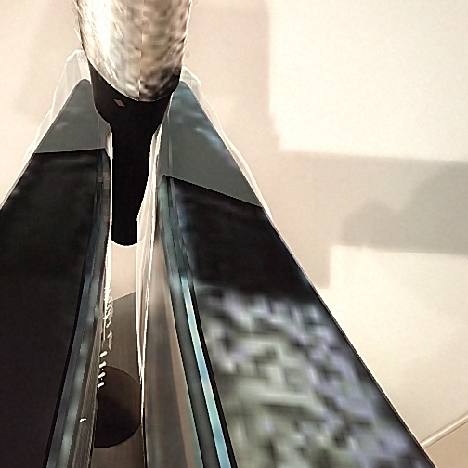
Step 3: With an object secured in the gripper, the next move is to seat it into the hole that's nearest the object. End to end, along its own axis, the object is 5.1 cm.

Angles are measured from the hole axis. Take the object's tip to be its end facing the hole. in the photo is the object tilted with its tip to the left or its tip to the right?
left
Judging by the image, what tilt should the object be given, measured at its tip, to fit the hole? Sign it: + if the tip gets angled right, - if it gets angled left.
2.3°
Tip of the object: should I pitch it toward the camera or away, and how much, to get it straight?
Toward, 17.0°
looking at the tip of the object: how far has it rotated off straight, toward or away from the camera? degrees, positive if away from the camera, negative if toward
+17.0°
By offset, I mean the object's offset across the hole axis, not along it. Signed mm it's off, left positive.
-5.2 mm
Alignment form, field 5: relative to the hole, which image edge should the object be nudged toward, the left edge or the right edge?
Left edge
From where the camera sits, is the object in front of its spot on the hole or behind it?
behind
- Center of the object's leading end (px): [126, 229]
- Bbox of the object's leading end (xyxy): [105, 212, 146, 247]
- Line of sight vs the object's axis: 31.9°
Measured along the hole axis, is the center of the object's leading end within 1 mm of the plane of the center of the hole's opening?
No
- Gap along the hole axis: 19.6 mm
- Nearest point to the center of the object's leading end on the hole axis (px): [82, 285]
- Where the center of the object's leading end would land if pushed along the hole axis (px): [136, 346]
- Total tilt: 17.2°
